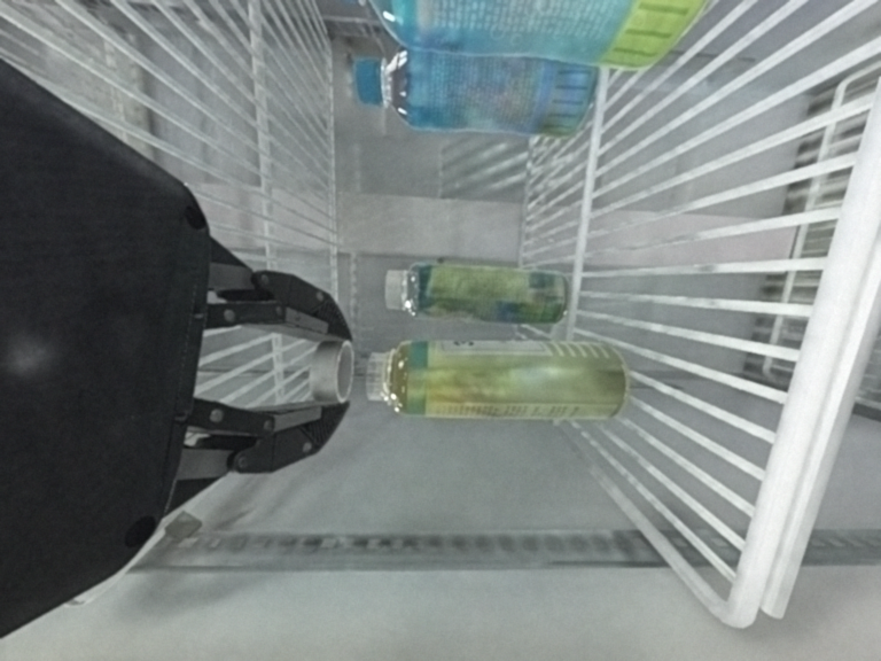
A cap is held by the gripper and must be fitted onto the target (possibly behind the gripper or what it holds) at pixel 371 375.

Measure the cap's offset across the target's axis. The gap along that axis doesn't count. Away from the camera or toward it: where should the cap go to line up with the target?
Away from it

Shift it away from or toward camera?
Away

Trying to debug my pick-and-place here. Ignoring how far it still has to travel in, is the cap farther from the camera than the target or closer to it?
Closer

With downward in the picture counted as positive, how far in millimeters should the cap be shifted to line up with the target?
+3 mm
